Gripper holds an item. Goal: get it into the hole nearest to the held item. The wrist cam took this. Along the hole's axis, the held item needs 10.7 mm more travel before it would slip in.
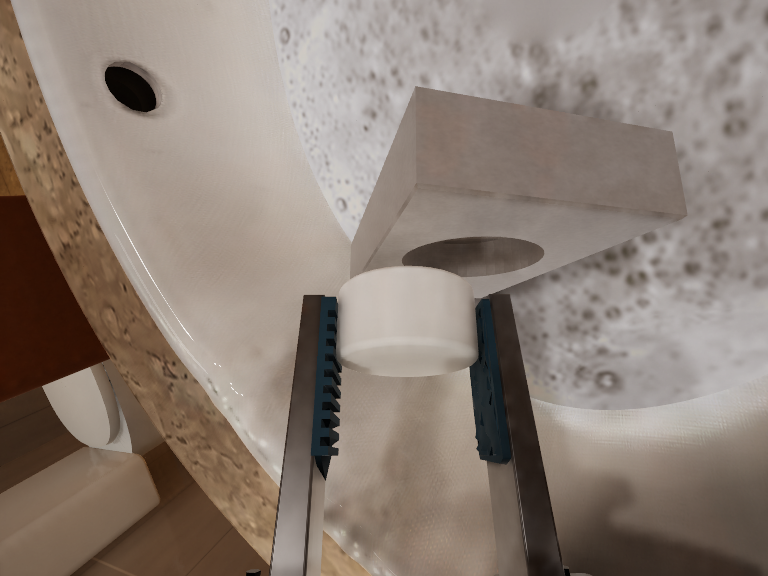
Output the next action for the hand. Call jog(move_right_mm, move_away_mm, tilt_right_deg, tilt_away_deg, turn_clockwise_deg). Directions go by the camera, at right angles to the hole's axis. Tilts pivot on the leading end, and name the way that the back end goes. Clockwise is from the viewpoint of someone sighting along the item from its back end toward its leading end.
jog(19.9, 0.1, -2, 13, 0)
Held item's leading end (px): (405, 296)
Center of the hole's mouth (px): (470, 260)
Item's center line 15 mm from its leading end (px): (406, 343)
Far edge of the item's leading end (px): (411, 319)
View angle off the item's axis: 66°
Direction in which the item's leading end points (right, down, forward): [0.01, -0.90, 0.43]
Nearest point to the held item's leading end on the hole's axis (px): (471, 294)
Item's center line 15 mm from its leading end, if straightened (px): (405, 345)
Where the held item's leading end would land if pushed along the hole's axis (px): (405, 262)
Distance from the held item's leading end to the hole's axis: 19.9 mm
